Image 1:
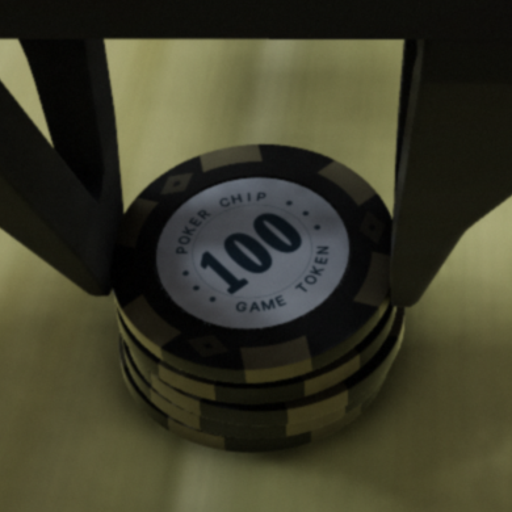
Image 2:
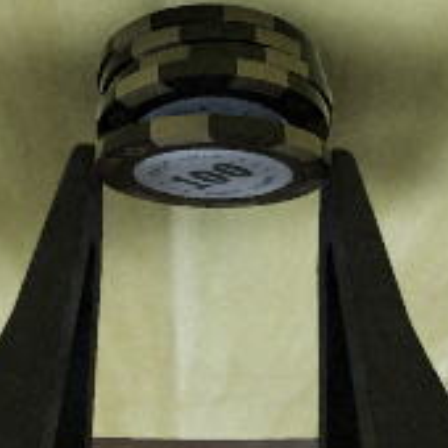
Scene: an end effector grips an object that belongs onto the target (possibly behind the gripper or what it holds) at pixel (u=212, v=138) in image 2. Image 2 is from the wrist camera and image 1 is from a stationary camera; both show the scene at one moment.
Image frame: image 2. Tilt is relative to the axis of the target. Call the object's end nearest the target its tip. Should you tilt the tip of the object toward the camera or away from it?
away
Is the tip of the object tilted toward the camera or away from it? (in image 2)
toward
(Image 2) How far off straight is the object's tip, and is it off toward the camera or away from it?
8°, toward the camera
